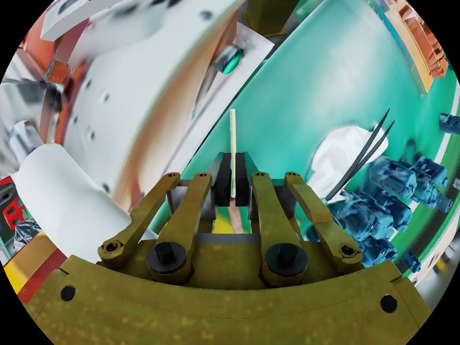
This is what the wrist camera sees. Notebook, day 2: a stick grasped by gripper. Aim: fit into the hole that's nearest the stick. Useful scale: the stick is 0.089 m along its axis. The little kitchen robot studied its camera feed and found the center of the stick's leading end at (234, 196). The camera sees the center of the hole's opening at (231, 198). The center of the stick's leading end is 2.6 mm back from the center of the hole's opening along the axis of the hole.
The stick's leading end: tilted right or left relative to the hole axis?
Left
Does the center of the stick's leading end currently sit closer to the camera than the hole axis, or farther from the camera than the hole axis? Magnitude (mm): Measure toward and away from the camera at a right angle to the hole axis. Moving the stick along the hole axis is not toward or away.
Hard to tell from this view: probably between 6.0 mm closer and 4.0 mm farther. A closer look or another angle would help.
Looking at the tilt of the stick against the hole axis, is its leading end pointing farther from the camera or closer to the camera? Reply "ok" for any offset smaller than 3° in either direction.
Closer
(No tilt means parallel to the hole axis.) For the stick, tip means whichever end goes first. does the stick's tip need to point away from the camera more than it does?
yes
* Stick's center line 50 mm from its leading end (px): (233, 148)
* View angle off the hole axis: 63°
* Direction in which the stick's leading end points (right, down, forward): [0.02, 0.98, 0.21]
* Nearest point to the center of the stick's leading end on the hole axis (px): (231, 196)
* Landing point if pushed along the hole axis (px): (234, 198)
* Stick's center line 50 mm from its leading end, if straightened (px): (225, 150)
